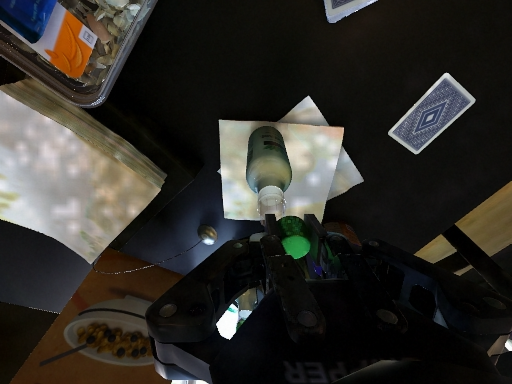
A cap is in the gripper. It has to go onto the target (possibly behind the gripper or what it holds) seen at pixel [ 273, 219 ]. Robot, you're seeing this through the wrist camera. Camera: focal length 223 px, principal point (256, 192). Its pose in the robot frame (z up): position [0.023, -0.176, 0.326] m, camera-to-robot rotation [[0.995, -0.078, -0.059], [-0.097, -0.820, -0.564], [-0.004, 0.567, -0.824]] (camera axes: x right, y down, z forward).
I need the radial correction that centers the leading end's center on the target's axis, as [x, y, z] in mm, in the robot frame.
[-11.2, 2.1, 0.0]
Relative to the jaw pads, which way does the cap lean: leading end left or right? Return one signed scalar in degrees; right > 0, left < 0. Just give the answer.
-1
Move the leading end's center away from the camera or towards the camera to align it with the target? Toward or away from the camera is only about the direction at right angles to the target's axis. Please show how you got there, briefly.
Leading end at (288, 228), target at (273, 219)
Gap along the axis ≈ 8.7 mm
Pushed straight on, it lands at (287, 220)
Its miss has a component of 2.6 px away from the camera
Scale that way ≈ 0.96 px/mm
Offset = 2.6 / 0.96 = 2.7 mm
Final answer: towards
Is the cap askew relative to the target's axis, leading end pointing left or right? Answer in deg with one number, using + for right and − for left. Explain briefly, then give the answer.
Leading end at (288, 228)
10 mm back along its center line: (291, 237)
If it were straight, that would be at (290, 238)
The difference has a component of 0.9 px right
At about 1.41 px/mm, that's 0.9 / 1.41 = 0.6 mm
Its rear end leans asin(0.6 / 10) = 3° that way, so its leading end points left
Final answer: -3
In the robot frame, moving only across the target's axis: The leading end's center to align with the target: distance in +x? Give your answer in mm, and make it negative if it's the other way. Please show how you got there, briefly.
Move right ≈ -11.1 mm, along [1.00, 0.06, 0.00]
Move away from the camera ≈ -2.7 mm, along [0.06, -1.00, 0.00]
x: -11.1 × 1.0 + -2.7 × 0.06 = -11.3 mm
Final answer: -11.3
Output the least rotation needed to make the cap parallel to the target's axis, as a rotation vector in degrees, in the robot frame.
[2, -4, 0]
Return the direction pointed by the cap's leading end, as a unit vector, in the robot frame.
[-0.07, -0.04, -1.00]
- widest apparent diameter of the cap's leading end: 34 px
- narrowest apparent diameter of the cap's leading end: 25 px
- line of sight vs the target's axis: 42°
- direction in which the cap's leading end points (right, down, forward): [-0.06, -0.53, 0.85]
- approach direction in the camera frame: [0.00, -0.57, 0.82]
